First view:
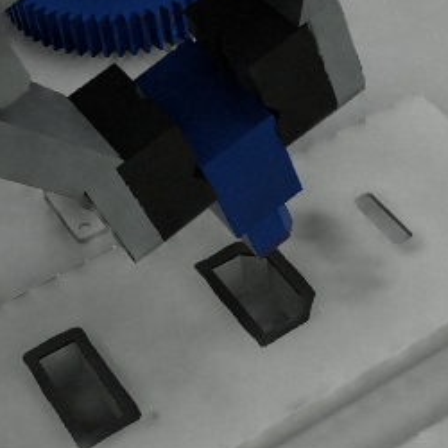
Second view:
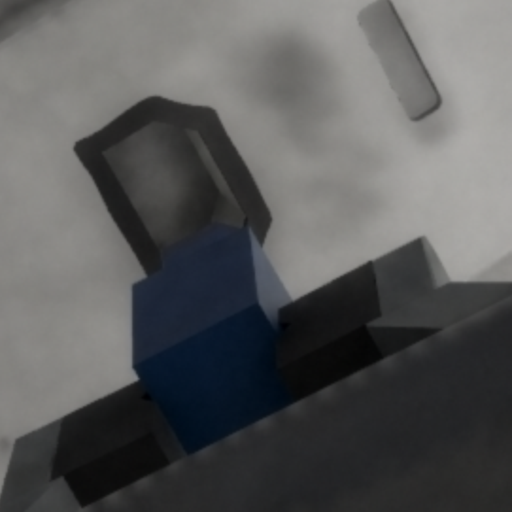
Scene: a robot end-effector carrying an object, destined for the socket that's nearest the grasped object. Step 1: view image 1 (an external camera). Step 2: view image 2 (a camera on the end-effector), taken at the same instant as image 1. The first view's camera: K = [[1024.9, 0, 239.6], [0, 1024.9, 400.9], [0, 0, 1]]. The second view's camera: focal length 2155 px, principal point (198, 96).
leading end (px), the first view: (251, 213)
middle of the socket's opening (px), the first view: (260, 286)
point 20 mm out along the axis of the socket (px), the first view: (252, 209)
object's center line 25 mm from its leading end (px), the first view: (199, 109)
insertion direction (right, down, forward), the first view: [0.08, 0.55, 0.83]
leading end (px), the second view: (240, 301)
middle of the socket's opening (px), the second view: (183, 200)
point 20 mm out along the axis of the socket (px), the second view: (234, 253)
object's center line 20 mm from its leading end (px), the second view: (250, 396)
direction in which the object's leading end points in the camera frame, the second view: [-0.03, -0.32, 0.95]
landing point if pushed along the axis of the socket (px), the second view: (181, 236)
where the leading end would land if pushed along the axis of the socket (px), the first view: (260, 304)
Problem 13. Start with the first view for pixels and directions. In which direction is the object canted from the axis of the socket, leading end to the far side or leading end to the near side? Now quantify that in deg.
far side, 6.3 deg
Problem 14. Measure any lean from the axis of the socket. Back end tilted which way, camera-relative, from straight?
Toward the camera.
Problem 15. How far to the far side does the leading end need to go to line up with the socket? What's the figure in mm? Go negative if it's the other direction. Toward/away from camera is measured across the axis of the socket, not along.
3.9
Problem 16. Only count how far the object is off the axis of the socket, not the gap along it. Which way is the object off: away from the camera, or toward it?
toward
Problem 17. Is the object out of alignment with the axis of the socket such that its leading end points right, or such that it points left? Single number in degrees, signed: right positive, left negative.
13.1
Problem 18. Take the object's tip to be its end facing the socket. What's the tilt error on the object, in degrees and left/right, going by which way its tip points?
13.1° right
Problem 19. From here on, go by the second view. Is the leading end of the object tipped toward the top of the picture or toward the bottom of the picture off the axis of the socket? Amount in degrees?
up, 6.2 deg
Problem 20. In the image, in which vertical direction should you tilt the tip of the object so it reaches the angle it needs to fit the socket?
Down
